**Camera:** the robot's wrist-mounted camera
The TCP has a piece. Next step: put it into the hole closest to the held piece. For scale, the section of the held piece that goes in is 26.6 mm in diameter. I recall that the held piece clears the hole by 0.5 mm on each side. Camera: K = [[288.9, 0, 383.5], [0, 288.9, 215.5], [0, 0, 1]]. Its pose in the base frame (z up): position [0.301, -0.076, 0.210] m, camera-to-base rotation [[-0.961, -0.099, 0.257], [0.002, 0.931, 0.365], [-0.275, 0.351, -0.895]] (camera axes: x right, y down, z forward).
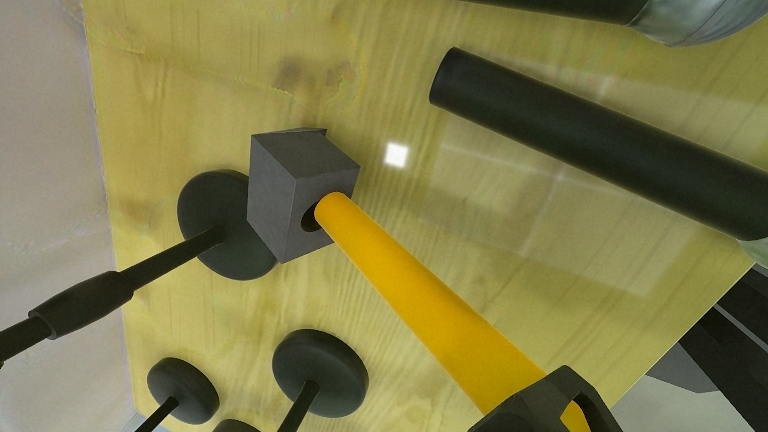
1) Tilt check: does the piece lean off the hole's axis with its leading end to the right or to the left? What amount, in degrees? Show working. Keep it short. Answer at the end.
Leading end at (328, 205)
50 mm back along its center line: (379, 257)
If it were straight, that would be at (380, 257)
The difference has a component of 1.1 px to the left
At about 1.76 px/mm, that's 1.1 / 1.76 = 0.6 mm
Its rear end leans asin(0.6 / 50) = 1° that way, so its leading end points to the right
Answer: Right, 1°
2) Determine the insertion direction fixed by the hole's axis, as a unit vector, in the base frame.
[0.82, -0.41, -0.40]
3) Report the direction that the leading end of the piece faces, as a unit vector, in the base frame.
[0.81, -0.41, -0.42]
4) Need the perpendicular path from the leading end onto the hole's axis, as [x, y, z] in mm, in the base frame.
[5.0, 6.5, 3.6]
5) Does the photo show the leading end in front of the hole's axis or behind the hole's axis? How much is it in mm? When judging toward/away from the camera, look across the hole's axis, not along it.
In front, 1.8 mm
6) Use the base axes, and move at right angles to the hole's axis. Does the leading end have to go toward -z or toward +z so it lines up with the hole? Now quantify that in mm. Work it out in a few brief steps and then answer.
Move to the right ≈ -8.7 mm, along [-0.57, -0.60, -0.56]
Move away from the viewer ≈ 1.8 mm, along [-0.01, 0.69, -0.73]
z: -8.7 × -0.56 + 1.8 × -0.73 = 3.6 mm
Answer: +z, 3.6 mm
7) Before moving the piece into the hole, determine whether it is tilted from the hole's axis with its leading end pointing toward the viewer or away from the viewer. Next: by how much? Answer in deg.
Away, 1°
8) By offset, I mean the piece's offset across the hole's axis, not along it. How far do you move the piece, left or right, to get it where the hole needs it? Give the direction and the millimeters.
8.7 mm left
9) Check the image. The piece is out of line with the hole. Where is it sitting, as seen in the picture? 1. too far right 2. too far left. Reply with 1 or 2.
1
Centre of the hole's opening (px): (319, 215)
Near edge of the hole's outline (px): (310, 206)
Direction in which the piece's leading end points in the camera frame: [-0.67, -0.61, 0.43]
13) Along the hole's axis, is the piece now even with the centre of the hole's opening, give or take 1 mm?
Yes
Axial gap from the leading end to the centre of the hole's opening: 0.8 mm
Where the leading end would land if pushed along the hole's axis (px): (328, 205)
